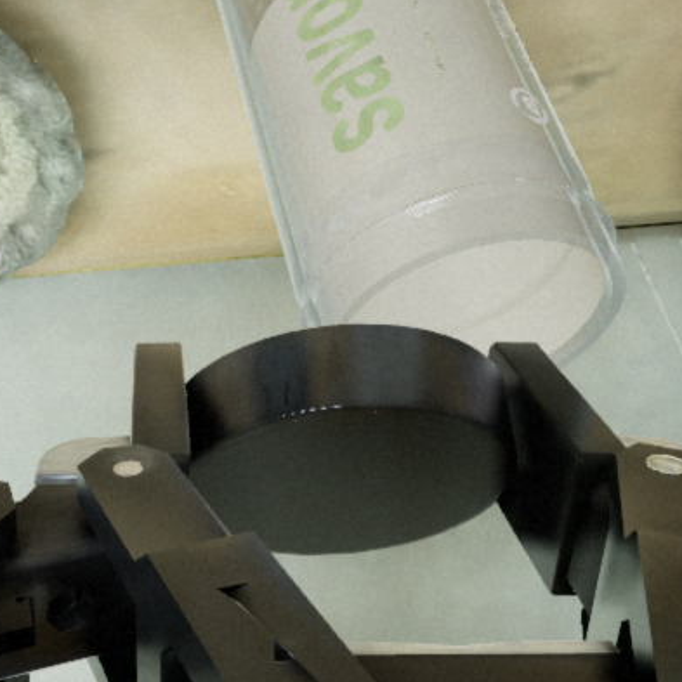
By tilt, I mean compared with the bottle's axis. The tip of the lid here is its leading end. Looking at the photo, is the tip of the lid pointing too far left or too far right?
It's pointing too far right.
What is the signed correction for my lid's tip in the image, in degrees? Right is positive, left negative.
-7.2°
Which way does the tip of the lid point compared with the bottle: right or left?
Right
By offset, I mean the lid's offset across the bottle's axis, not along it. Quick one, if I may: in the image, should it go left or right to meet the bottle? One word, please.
right
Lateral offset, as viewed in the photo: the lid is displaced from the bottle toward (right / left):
Left
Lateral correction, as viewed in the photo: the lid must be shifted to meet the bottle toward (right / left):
Right
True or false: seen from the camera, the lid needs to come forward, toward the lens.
True
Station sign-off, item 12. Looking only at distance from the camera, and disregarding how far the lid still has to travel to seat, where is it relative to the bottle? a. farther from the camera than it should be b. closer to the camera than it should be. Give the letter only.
a
